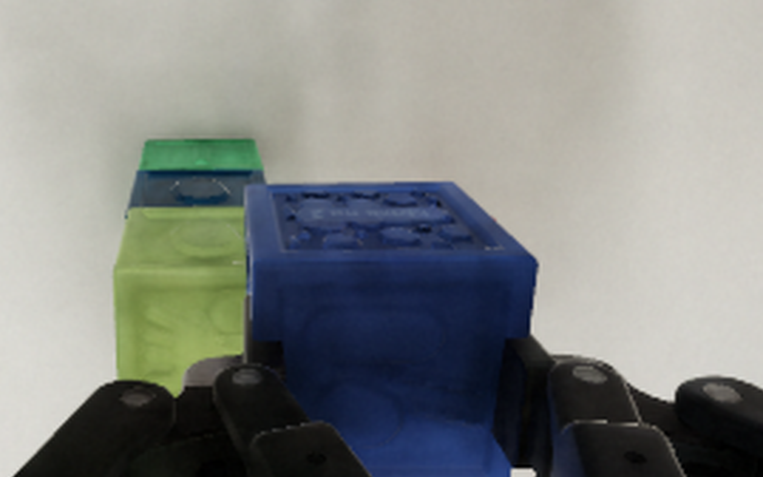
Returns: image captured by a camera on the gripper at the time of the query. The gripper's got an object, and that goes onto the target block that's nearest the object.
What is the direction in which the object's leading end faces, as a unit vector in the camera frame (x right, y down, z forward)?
[0.02, -0.33, 0.94]
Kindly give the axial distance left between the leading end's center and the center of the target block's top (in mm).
11 mm
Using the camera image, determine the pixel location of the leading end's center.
(346, 276)
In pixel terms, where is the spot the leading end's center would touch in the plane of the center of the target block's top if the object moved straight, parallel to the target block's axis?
(338, 260)
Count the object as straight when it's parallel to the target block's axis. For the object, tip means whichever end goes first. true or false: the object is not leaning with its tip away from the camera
false
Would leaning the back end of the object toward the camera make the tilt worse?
Yes
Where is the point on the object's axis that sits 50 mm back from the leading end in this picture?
(384, 376)
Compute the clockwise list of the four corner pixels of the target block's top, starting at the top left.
(110, 271), (302, 269), (295, 426), (119, 429)
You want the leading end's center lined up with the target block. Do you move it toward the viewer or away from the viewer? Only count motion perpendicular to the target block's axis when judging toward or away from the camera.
Away
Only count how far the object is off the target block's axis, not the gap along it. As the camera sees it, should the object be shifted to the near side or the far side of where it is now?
the far side
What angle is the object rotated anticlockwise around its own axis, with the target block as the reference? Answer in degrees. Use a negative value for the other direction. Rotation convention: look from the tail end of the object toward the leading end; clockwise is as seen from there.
1
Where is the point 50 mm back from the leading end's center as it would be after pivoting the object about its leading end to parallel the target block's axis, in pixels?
(393, 381)
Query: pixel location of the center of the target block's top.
(207, 352)
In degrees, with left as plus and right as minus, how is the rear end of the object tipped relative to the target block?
+2°
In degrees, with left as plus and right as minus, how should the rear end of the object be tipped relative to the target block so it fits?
-2°
